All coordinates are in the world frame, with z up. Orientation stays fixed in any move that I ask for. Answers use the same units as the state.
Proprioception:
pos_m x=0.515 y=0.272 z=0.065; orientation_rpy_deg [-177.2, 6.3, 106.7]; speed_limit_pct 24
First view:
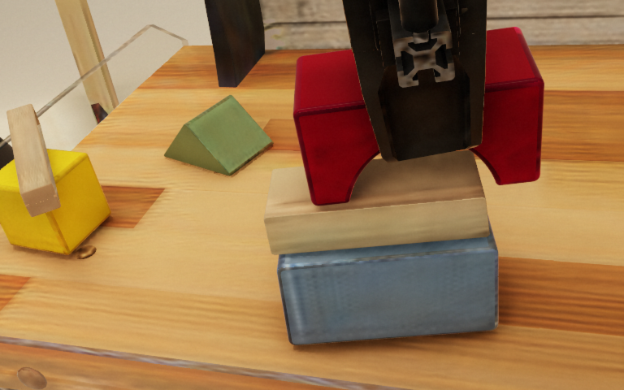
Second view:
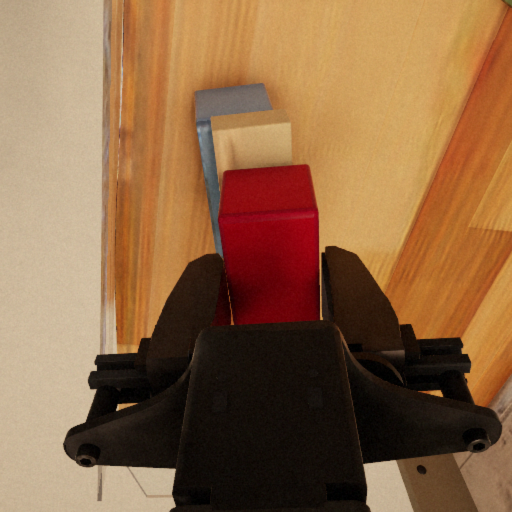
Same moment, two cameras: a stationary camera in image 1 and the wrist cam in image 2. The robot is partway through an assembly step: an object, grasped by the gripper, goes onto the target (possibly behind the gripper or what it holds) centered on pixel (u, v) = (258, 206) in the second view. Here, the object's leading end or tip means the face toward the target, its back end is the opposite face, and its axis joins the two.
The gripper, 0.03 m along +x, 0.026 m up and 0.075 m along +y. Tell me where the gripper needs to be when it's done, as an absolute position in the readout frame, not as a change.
x=0.545 y=0.347 z=0.091
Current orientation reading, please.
[-177.2, 6.3, 106.7]
